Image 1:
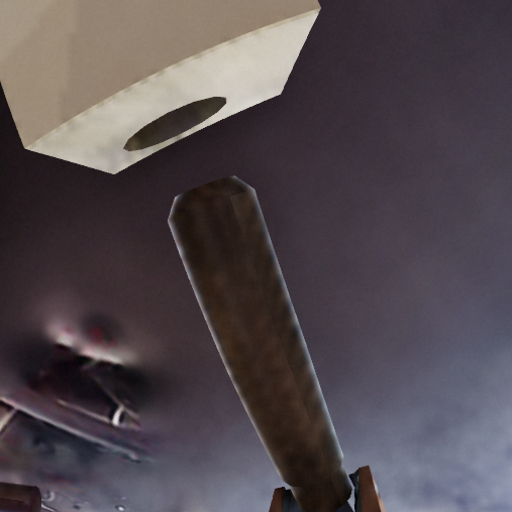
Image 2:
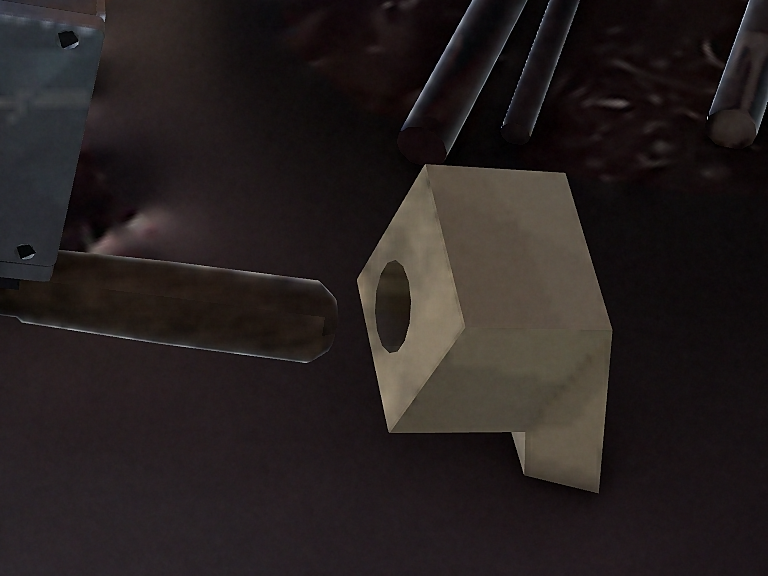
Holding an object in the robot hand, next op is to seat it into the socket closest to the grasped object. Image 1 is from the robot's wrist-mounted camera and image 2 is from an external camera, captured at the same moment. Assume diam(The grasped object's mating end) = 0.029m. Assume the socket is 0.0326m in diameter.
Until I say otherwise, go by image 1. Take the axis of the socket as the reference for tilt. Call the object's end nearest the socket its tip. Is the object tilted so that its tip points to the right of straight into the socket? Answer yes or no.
yes

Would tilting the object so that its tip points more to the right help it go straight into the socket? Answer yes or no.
no

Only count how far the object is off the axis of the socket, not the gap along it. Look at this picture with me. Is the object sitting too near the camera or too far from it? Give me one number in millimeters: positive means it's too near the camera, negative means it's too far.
-13 mm

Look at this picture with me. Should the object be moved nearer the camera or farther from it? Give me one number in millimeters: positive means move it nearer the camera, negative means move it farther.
+13 mm

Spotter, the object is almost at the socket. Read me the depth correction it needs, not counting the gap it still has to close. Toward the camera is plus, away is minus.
+13 mm
